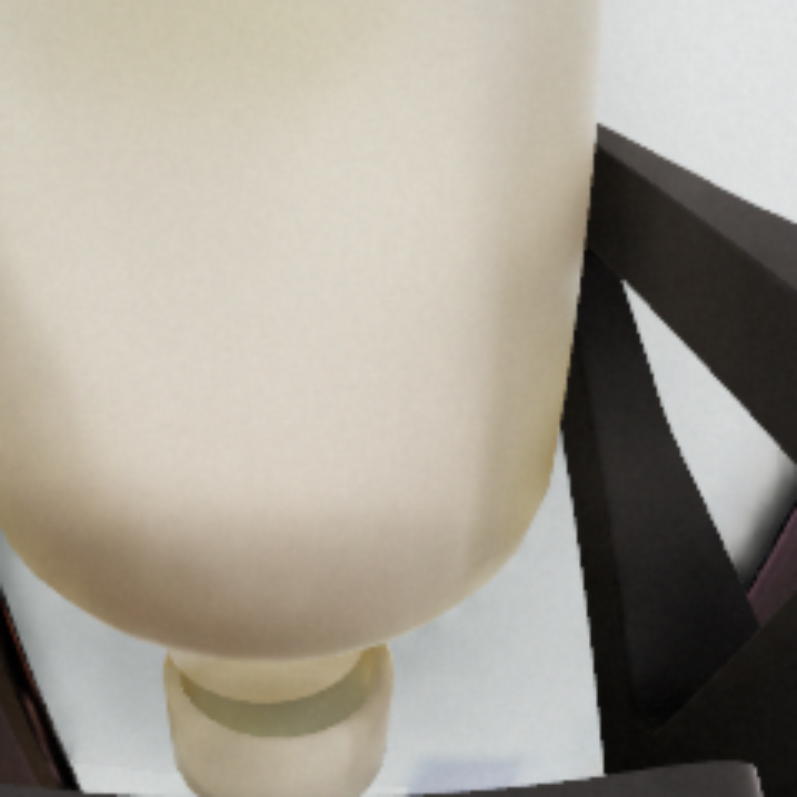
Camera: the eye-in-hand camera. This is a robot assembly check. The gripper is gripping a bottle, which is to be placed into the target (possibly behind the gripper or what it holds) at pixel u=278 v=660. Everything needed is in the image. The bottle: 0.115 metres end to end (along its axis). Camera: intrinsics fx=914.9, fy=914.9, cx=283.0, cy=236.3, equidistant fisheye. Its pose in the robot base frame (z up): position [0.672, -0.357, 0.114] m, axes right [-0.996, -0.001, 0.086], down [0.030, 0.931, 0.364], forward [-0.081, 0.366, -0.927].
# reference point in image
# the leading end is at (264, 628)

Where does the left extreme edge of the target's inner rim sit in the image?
(176, 660)

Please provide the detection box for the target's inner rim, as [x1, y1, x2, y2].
[177, 593, 380, 738]

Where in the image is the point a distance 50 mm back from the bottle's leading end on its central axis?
(266, 263)

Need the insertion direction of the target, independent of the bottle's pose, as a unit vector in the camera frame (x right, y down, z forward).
[0.00, 0.93, 0.35]

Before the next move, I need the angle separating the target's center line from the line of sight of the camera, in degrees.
43°

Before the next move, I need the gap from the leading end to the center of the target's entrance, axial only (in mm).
6.0 mm

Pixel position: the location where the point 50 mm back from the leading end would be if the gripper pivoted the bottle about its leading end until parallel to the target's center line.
(260, 266)

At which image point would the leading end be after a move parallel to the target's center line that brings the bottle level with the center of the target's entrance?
(265, 659)

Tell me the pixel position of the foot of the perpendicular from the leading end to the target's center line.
(278, 629)

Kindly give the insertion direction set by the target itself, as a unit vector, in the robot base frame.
[0.00, 1.00, 0.01]

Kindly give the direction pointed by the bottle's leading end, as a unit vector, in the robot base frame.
[0.01, 1.00, 0.02]

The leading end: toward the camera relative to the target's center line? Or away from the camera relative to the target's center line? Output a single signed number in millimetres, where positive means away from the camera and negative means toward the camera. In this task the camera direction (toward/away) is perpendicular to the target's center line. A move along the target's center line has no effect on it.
0.2

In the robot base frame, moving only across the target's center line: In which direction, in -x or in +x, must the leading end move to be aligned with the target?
-x

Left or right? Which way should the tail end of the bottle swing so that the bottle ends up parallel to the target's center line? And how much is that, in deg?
Left, 1°

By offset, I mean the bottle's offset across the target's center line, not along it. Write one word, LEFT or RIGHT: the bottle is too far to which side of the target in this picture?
LEFT
